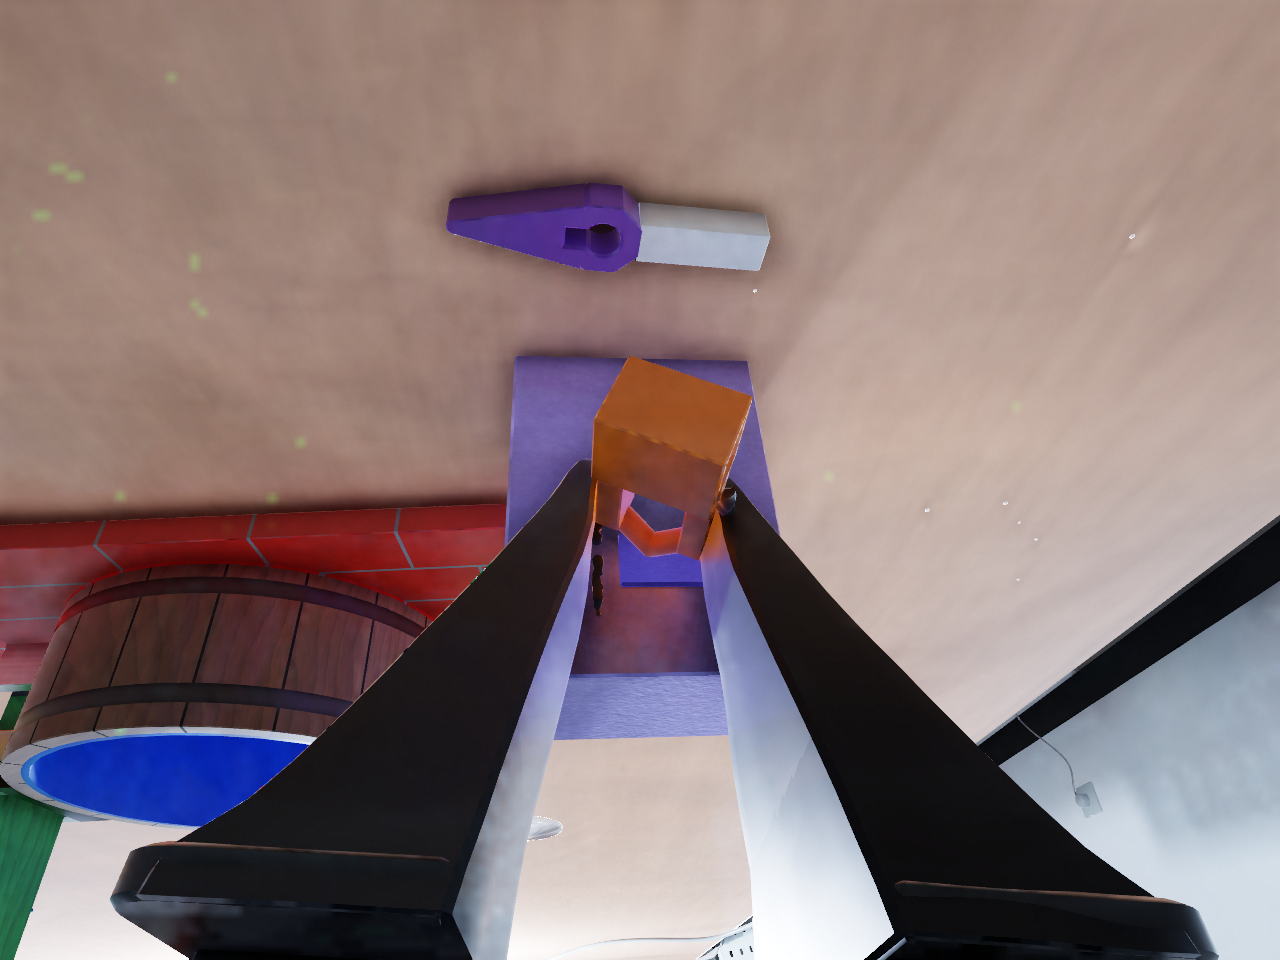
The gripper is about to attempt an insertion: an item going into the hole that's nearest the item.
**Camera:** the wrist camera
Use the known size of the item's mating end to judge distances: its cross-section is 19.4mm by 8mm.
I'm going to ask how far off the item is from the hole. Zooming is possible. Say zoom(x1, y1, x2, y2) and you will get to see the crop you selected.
zoom(460, 330, 760, 630)
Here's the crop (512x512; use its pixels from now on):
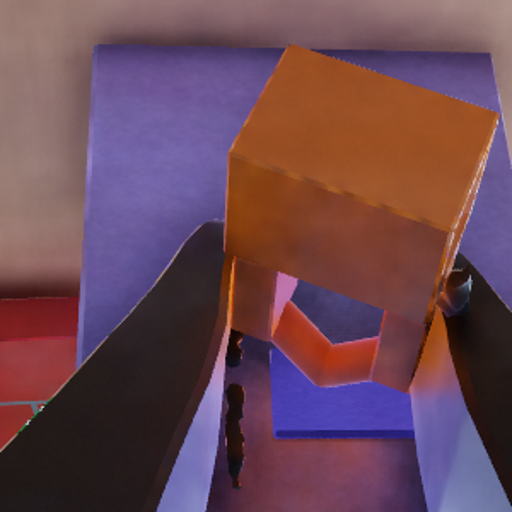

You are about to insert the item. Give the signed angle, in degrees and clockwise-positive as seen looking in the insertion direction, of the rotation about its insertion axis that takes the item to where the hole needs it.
-24°

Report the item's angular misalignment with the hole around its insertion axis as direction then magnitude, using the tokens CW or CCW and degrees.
CW 24

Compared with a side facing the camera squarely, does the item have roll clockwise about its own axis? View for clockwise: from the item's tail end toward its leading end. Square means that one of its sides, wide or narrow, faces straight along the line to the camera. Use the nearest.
Yes

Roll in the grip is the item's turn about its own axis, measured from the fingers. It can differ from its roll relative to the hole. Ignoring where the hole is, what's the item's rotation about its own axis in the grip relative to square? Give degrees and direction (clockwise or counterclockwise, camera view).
19° clockwise

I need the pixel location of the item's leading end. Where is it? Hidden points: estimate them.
(324, 375)

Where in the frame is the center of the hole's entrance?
(374, 391)

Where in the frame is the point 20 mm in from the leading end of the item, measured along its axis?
(343, 268)

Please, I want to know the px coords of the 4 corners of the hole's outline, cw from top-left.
(269, 347), (470, 347), (483, 437), (273, 439)

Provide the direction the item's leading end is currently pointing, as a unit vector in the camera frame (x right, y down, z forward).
[-0.08, 0.58, 0.81]

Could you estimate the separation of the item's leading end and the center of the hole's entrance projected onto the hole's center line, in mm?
2.0 mm

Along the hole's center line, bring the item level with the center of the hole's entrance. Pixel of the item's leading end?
(322, 385)

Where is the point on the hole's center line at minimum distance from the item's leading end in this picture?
(377, 382)

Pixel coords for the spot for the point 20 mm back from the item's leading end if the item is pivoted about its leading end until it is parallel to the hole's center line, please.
(344, 268)

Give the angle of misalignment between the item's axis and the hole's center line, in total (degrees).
0 degrees
